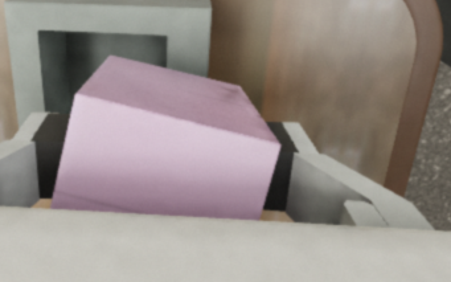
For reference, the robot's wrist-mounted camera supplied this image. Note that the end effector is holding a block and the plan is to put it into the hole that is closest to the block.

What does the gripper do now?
Tilt the block's rear end 12° to the far side, pivoting on its leading end. Roll it 12° counterclockwise, as seen from its rear end. Move the block 25.5 mm left and 2.8 mm to the near side. Then push it straight in.
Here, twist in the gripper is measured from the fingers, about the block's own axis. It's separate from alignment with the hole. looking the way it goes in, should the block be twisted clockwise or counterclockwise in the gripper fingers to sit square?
counterclockwise
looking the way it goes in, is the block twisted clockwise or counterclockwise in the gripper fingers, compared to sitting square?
clockwise
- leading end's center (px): (159, 133)
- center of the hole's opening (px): (103, 92)
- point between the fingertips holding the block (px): (162, 135)
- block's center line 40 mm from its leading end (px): (155, 193)
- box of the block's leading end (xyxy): [81, 54, 240, 209]
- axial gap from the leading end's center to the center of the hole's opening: 9.8 mm
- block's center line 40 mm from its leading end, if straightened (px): (144, 219)
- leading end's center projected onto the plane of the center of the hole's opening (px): (161, 119)
